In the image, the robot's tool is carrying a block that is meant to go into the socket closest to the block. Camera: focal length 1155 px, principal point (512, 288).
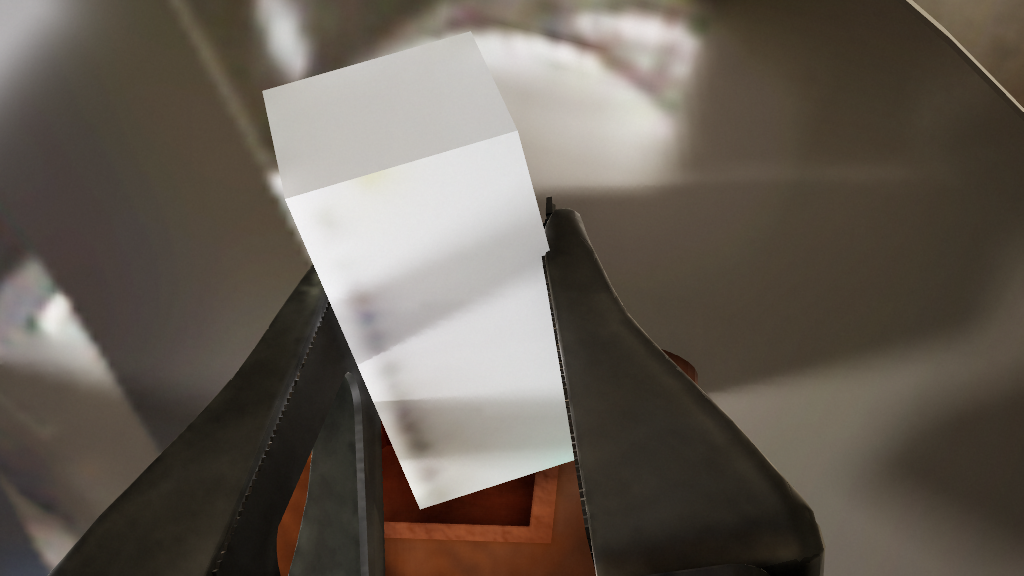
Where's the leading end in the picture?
(492, 422)
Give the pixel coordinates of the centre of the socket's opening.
(442, 457)
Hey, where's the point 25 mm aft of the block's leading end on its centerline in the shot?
(466, 322)
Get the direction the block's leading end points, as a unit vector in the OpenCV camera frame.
[0.15, 0.69, 0.71]
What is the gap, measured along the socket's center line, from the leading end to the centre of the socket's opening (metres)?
0.0019
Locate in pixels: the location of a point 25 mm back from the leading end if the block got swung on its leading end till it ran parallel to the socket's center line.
(470, 322)
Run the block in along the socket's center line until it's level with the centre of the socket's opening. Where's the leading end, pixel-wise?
(494, 429)
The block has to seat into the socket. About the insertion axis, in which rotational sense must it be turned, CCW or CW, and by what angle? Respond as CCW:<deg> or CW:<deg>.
CW:22
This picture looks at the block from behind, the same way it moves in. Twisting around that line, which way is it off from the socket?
Counterclockwise.
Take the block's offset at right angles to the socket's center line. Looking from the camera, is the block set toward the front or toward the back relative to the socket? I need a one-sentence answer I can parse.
It is set toward the back.
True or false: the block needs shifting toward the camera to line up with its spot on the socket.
True
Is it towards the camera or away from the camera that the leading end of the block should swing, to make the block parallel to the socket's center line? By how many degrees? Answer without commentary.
1° away
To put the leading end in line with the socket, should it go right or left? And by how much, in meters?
0.0095 m left
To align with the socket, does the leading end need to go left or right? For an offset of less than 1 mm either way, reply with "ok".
left
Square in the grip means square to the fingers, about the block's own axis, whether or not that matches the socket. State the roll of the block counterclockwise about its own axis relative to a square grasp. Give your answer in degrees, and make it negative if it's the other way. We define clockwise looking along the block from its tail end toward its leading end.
12
